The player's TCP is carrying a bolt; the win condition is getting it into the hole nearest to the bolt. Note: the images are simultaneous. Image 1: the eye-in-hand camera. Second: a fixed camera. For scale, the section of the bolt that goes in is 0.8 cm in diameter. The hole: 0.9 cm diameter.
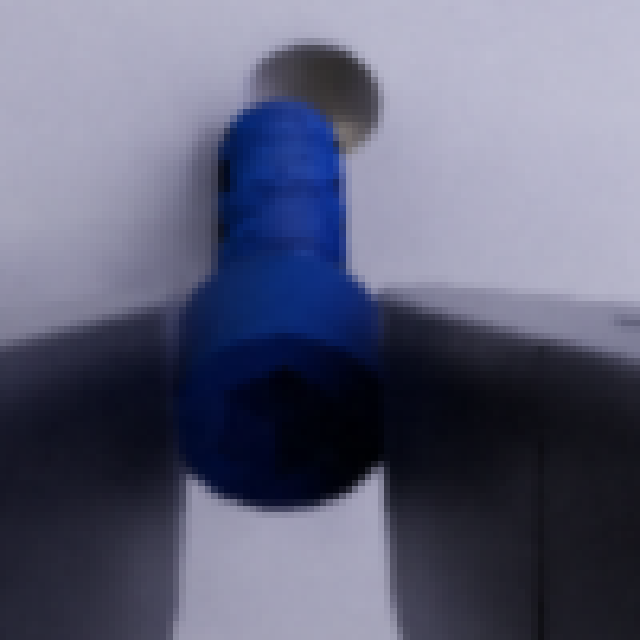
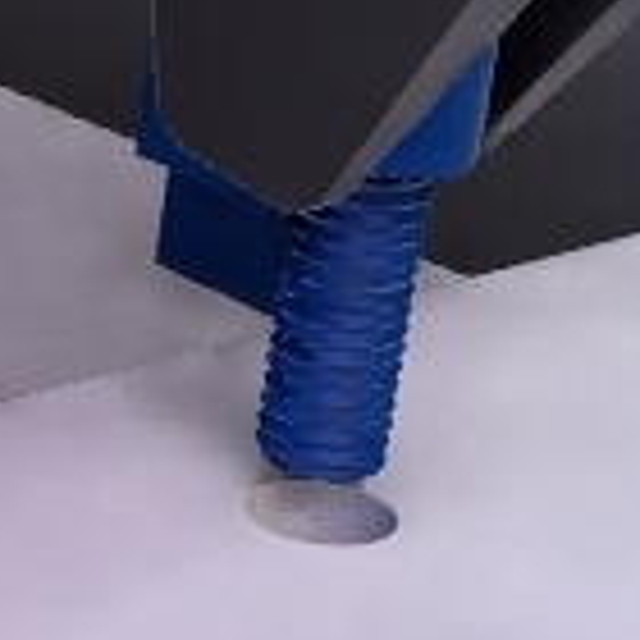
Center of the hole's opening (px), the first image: (310, 105)
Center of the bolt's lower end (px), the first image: (280, 152)
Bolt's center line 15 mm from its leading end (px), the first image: (280, 285)
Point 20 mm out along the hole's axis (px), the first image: (311, 279)
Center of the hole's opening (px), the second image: (322, 511)
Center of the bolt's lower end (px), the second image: (320, 453)
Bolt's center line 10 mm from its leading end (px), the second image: (344, 306)
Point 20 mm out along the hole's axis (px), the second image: (374, 208)
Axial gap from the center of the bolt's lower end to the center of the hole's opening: 2.6 mm
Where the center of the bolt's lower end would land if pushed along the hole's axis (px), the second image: (313, 490)
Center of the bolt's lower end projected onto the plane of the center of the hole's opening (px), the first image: (280, 131)
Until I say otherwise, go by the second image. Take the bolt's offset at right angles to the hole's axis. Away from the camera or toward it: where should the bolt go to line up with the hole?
Toward it
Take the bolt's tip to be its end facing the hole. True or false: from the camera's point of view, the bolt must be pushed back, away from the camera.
False
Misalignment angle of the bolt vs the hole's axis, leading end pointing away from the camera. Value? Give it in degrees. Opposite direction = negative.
+0.5
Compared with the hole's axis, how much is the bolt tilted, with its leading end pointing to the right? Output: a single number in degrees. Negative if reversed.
+0.3
